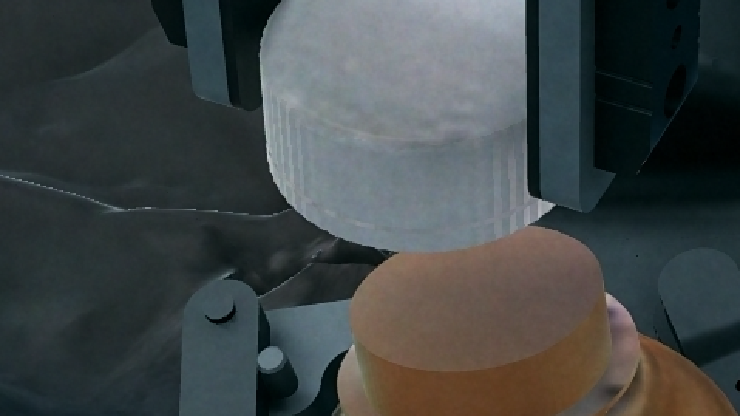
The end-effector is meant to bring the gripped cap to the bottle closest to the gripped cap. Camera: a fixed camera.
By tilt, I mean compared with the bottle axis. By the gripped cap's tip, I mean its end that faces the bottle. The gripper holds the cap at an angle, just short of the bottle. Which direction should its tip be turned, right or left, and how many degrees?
Right, 6.5 degrees

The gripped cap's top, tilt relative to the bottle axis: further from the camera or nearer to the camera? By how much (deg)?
Nearer, 10.5°

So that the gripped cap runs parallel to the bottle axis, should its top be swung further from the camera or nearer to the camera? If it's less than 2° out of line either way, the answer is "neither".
Further

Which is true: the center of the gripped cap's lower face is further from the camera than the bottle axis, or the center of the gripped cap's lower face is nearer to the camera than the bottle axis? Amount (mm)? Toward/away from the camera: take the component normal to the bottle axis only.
Nearer, 0.3 mm
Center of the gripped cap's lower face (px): [426, 145]
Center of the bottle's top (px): [475, 295]
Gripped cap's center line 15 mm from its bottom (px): [421, 50]
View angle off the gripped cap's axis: 48.7°
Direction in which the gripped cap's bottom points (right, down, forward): [0.07, 0.74, 0.67]
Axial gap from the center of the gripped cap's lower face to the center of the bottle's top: 23.0 mm
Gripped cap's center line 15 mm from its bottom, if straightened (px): [405, 39]
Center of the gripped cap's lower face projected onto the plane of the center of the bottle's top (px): [456, 300]
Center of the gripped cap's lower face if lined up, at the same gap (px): [445, 140]
